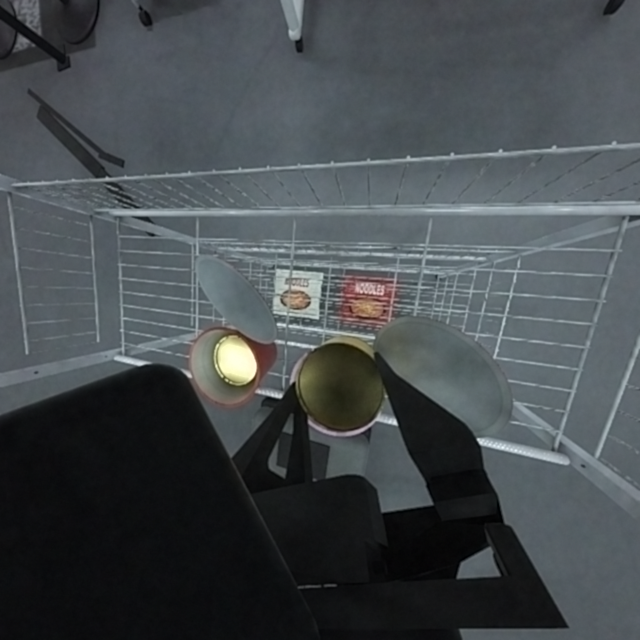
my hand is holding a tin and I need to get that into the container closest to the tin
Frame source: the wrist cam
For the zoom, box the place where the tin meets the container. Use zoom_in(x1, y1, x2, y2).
zoom_in(250, 220, 500, 470)
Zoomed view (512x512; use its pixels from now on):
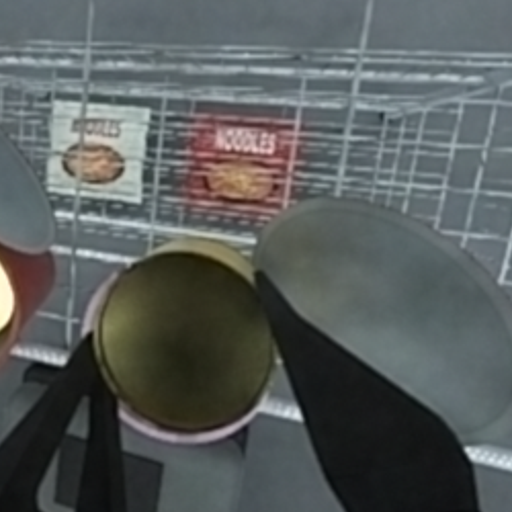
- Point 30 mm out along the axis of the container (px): (160, 384)
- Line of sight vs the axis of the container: 28°
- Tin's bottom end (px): (195, 308)
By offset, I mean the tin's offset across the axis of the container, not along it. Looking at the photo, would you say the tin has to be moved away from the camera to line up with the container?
Yes
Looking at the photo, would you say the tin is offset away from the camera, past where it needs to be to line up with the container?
No
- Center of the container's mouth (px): (173, 350)
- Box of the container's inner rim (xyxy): [89, 263, 266, 434]
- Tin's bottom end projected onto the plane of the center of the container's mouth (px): (199, 295)
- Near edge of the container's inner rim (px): (202, 269)
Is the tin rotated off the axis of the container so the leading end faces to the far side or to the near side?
Far side
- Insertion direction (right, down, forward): [0.24, -0.12, 0.96]
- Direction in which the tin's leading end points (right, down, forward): [0.25, -0.05, 0.97]
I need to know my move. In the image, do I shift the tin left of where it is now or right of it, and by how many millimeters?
Left of it, 3 mm
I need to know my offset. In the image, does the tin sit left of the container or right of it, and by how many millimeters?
Right of it, 3 mm
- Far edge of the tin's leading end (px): (172, 372)
